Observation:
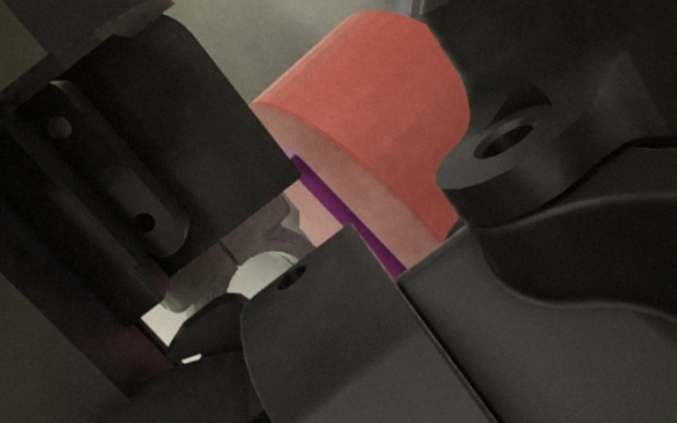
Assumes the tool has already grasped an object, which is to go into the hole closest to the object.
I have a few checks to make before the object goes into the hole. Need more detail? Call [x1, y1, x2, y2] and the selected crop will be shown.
[200, 70, 480, 350]
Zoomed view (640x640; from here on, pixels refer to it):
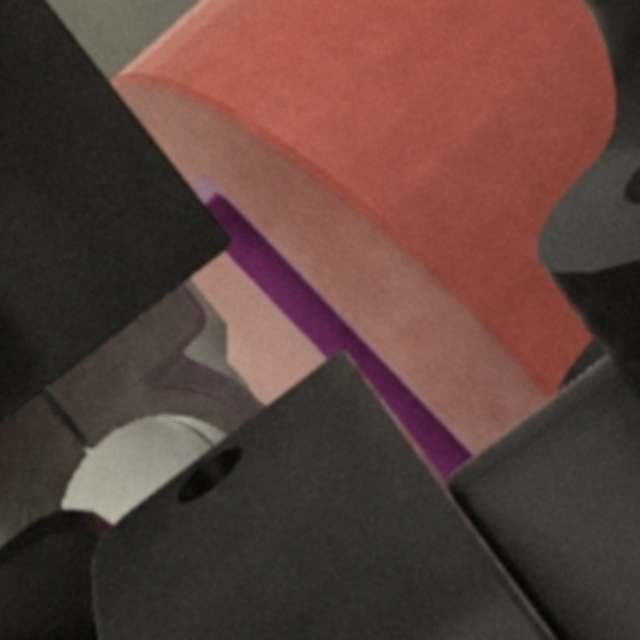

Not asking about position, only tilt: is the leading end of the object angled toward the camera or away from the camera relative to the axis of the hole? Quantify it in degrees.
away, 10°

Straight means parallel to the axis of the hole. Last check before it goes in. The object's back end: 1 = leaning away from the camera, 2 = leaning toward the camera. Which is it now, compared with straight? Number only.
2

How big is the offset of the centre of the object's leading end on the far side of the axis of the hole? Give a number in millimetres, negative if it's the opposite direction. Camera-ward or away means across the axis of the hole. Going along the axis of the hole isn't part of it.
4.5

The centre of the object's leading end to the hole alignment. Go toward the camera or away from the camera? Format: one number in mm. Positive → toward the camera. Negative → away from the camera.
4.5

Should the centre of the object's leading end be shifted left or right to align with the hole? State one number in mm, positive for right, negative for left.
5.6

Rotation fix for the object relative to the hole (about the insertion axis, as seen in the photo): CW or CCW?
CCW
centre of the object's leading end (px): [265, 405]
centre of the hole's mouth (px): [366, 373]
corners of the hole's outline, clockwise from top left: [217, 188], [555, 540], [495, 533], [193, 219]
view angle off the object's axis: 71°
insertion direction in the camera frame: [0.69, -0.69, 0.23]
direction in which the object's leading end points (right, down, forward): [0.66, -0.64, 0.39]
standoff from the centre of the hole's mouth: 10.0 mm
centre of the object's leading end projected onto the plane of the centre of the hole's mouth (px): [325, 345]
